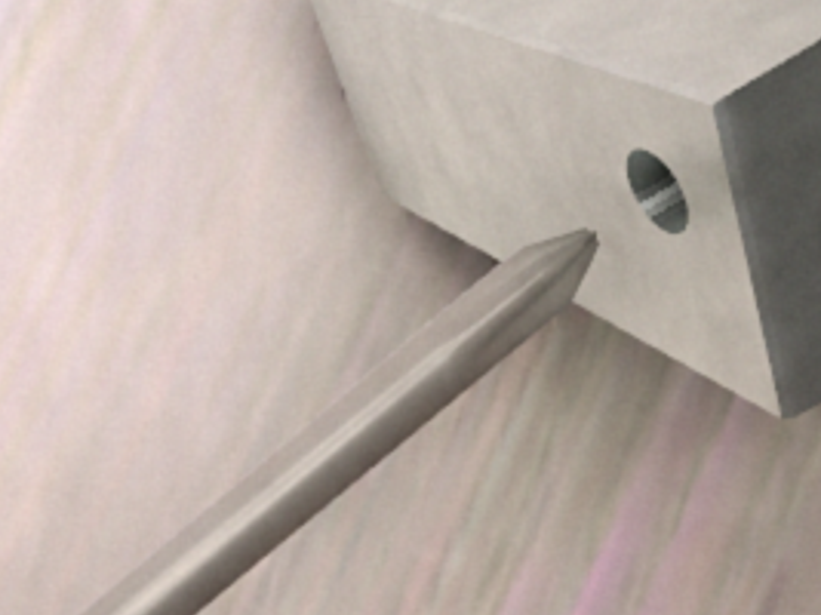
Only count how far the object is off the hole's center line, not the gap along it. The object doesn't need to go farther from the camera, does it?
No, it doesn't.
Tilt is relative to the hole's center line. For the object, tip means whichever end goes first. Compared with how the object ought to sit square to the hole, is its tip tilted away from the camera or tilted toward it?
Away from the camera
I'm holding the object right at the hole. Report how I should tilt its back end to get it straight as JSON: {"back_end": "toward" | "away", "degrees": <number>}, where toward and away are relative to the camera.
{"back_end": "away", "degrees": 7.6}
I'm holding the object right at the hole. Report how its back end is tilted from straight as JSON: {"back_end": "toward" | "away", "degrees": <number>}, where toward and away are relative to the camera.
{"back_end": "toward", "degrees": 7.6}
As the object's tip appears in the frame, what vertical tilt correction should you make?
Tip tilted down
